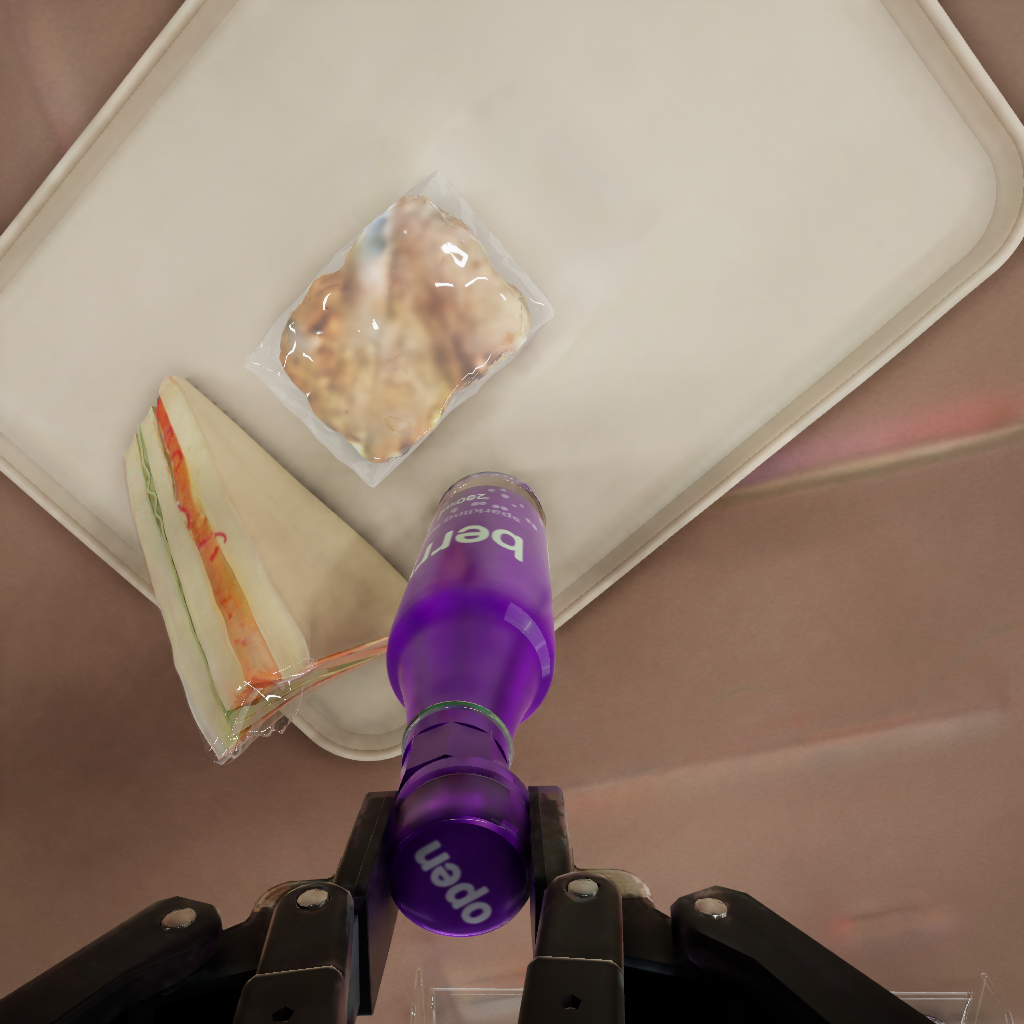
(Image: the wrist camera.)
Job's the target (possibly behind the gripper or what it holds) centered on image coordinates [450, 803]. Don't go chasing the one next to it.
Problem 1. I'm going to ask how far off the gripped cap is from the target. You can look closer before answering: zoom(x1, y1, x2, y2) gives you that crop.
zoom(330, 680, 600, 950)
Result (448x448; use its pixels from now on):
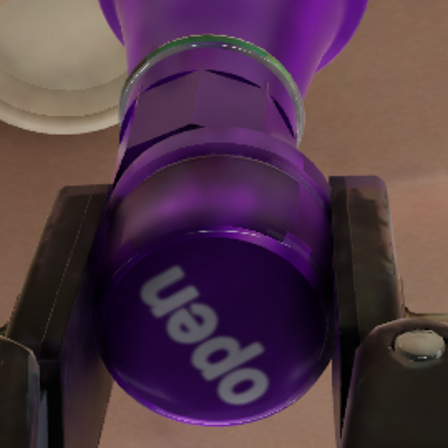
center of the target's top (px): (199, 204)
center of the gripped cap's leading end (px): (223, 229)
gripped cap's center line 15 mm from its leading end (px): (216, 316)
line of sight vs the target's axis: 39°
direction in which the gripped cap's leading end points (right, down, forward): [-0.01, -0.26, 0.96]

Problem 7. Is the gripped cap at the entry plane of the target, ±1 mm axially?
no
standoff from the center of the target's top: 4 mm
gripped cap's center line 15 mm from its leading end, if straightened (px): (213, 321)

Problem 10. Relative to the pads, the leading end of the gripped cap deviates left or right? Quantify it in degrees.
right, 1°

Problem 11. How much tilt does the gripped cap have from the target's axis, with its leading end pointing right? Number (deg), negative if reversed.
-1

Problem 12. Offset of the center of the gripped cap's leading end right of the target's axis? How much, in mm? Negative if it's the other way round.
3

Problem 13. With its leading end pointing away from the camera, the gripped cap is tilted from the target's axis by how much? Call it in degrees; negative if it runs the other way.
3

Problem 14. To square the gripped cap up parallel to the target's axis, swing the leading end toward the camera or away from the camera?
toward
